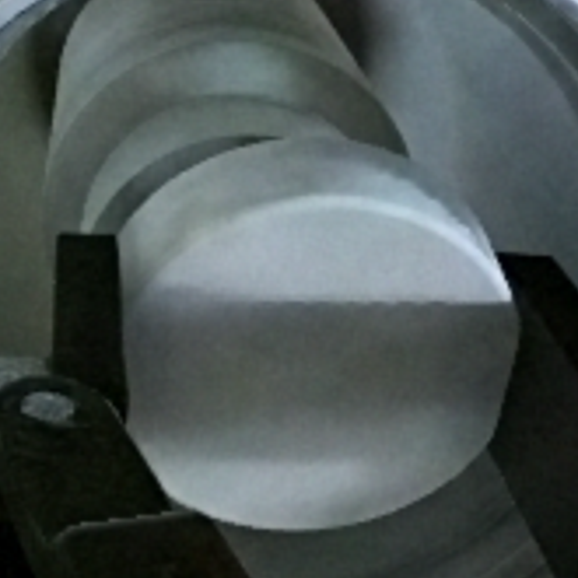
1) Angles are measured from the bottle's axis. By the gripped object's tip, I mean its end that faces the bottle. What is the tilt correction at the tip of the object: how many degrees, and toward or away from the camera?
11.9° away from the camera
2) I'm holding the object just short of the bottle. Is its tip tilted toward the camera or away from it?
Toward the camera.
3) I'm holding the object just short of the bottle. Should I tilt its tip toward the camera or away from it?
Away from the camera.
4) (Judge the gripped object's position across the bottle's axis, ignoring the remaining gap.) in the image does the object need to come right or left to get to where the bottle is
left
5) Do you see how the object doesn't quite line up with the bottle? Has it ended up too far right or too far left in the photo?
It's ended up too far right.
